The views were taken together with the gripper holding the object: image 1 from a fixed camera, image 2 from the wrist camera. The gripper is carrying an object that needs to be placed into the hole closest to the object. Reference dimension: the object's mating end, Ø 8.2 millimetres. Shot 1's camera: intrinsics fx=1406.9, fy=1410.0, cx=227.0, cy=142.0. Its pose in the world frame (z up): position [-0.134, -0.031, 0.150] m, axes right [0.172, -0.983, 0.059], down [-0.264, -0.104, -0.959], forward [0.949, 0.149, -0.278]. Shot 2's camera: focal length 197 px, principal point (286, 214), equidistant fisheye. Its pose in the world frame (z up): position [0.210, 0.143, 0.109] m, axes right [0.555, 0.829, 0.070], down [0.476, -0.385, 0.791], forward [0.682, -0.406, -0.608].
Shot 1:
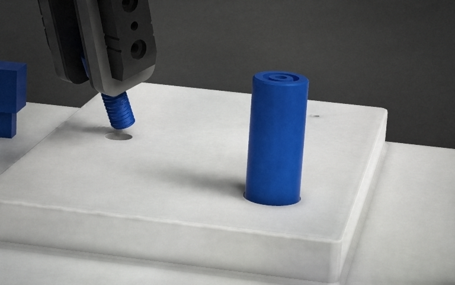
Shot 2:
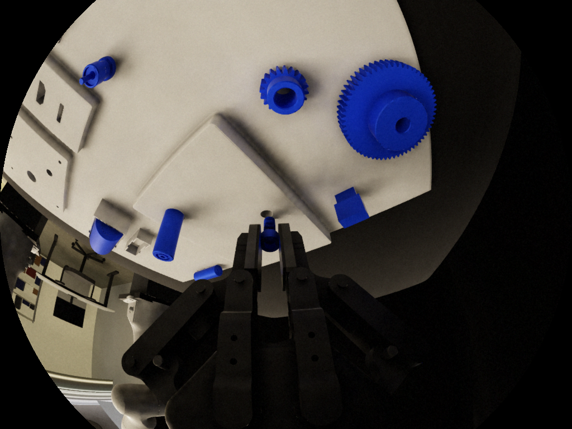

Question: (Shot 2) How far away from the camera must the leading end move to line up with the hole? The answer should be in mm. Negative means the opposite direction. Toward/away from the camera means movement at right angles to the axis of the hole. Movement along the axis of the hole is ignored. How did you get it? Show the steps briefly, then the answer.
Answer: Shot 2: leading end at (269, 220), hole at (266, 214)
Shot 1: leading end at (123, 123), hole at (118, 136)
Let g be the gap along the axis, d the offset away from shot 2's camera, and s the offset to the right in shot 2
s ≈ 1.9 mm
In shot 2 it looks 4.8 mm out along the axis: 0.79 g + 0.61 d - 0.01 s = 4.8
In shot 1 it looks 1.4 mm across the axis (right is positive): 0.78 d - 0.63 s = 1.4
Solving: g = 3.5 mm, d = 3.3 mm
Answer: -3.3

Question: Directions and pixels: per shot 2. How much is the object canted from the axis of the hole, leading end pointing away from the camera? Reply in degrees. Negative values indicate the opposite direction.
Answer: 23

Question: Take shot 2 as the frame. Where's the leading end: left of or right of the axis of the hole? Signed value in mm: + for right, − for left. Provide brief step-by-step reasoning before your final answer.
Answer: Leading end at (269, 220), hole at (266, 214)
Gap along the axis ≈ 3.6 mm
Pushed straight in, it lands at (269, 216)
Its miss has a component of 2.5 px right
Scale that way ≈ 1.35 px/mm
Offset = 2.5 / 1.35 = 1.9 mm
Answer: 1.9

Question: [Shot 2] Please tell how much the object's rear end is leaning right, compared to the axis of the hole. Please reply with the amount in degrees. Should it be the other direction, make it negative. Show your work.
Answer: Leading end at (269, 220)
20 mm back along its center line: (269, 236)
If it were straight, that would be at (270, 244)
The difference has a component of 0.2 px left
At about 1.5 px/mm, that's 0.2 / 1.5 = 0.1 mm
Its rear end leans asin(0.1 / 20) = 0° that way
Answer: 0
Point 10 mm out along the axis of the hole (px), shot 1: (119, 106)
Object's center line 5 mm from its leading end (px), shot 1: (119, 110)
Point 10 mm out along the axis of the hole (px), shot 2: (266, 225)
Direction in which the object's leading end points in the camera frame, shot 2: [-0.08, -0.49, 0.87]
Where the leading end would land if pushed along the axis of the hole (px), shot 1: (122, 133)
